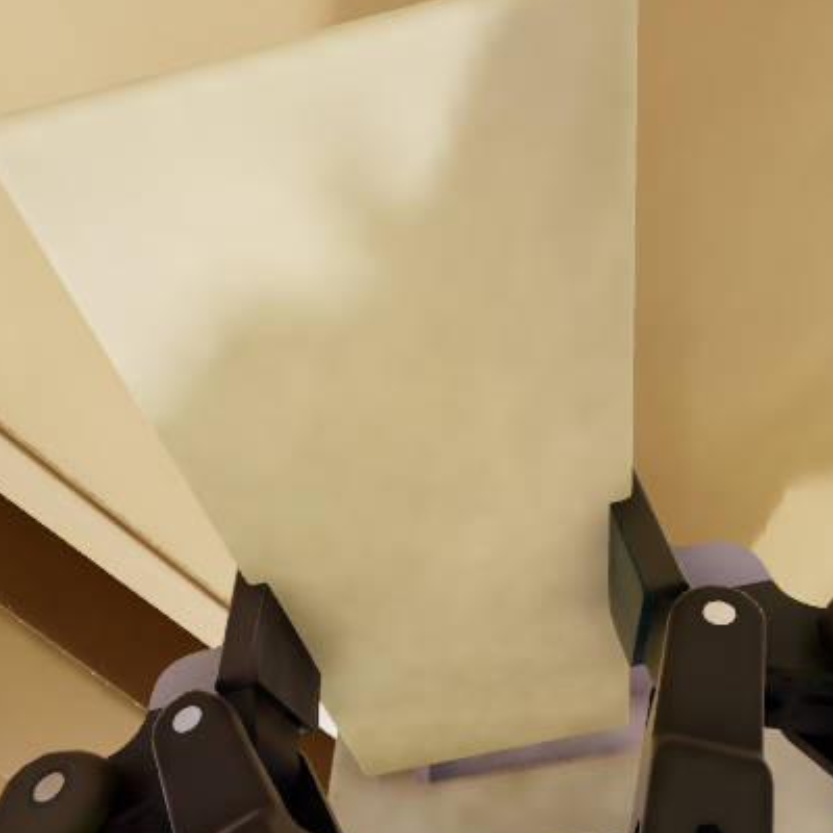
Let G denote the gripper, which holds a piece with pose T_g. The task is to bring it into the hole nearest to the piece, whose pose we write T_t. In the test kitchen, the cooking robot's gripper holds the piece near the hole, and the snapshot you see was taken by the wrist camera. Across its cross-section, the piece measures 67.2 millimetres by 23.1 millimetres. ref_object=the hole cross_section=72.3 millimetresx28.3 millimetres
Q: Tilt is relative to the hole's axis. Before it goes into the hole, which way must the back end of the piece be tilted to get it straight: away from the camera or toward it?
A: The back end must be tilted 3° toward the camera.
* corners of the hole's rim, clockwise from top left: (416, 698), (667, 655), (706, 738), (414, 785)
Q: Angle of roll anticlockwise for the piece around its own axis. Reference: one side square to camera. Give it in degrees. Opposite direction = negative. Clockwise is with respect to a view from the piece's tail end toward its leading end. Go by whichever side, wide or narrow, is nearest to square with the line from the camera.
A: -6
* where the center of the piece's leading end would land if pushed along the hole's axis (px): (492, 723)
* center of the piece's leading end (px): (491, 719)
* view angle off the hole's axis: 37°
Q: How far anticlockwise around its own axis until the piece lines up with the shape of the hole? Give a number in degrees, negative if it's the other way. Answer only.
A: -1
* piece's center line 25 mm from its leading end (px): (472, 650)
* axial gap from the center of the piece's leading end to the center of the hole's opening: 2.0 mm
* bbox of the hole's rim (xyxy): [414, 655, 706, 785]
